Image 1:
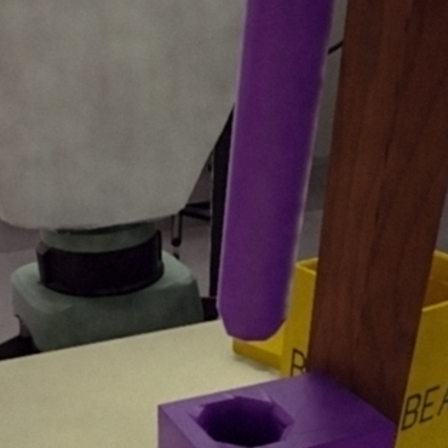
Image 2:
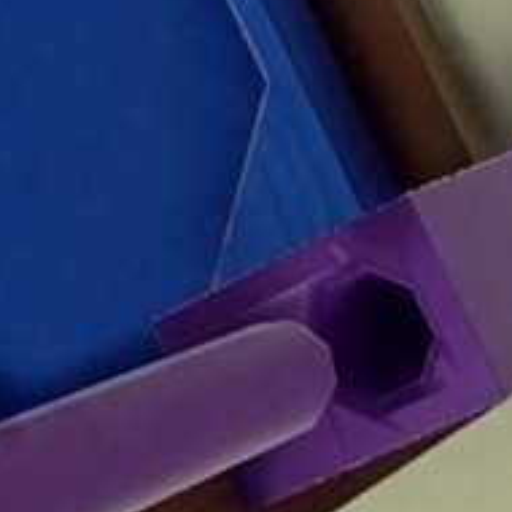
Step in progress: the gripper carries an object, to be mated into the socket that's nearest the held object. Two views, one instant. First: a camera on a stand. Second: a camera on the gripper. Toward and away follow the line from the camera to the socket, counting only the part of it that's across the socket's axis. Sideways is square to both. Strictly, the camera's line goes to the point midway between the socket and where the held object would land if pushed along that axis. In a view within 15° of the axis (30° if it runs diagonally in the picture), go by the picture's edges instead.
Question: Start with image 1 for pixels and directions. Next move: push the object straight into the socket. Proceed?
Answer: Not yet. Swing the object's rear end 3° to the left, pivoting on its leading end. Then push it straight in.
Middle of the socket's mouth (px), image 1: [245, 421]
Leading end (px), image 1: [249, 332]
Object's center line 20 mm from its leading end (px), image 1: [267, 179]
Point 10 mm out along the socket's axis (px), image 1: [249, 359]
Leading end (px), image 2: [299, 368]
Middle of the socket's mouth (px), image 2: [366, 338]
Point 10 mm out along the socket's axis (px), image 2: [318, 363]
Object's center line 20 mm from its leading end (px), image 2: [175, 422]
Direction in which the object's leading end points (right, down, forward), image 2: [0.50, -0.11, 0.86]
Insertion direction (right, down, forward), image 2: [0.45, -0.12, 0.88]
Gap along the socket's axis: 14.3 mm
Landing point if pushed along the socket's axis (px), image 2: [369, 333]
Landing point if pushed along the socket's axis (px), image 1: [243, 422]
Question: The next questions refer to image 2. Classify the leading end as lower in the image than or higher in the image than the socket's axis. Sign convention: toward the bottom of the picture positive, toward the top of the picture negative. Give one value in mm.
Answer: -0.3
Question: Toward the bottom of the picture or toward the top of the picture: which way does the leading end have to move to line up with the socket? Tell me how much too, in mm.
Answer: Down, 0.3 mm
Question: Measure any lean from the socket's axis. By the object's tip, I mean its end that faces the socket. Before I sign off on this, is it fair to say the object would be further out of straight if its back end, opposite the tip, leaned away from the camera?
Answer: Yes
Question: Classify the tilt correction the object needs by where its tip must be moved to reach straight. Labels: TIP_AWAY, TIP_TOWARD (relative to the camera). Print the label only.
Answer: TIP_AWAY
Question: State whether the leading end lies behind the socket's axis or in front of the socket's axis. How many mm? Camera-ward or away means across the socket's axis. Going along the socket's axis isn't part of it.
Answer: In front, 0.5 mm
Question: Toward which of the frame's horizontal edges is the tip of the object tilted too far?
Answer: Toward the bottom edge
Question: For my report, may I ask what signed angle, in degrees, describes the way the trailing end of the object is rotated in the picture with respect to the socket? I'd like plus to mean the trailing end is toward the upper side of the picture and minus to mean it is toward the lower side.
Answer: +2°
